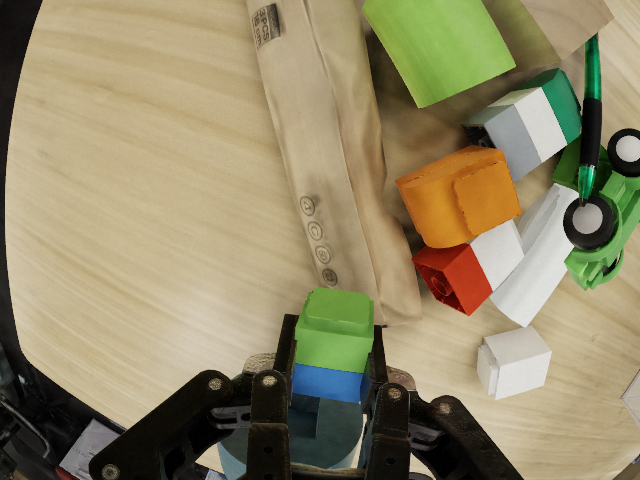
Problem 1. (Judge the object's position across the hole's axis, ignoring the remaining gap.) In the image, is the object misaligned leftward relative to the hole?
No

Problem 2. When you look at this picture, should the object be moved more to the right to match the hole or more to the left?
left

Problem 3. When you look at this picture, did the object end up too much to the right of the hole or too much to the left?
right

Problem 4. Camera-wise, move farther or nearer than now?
Nearer

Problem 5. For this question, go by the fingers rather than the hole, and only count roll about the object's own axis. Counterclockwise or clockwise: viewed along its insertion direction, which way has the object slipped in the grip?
It has slipped clockwise in the grip.

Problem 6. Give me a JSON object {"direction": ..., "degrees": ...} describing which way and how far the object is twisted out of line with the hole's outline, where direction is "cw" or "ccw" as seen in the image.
{"direction": "cw", "degrees": 5}

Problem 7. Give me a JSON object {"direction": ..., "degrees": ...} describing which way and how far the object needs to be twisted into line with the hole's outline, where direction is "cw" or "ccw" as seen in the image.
{"direction": "ccw", "degrees": 5}
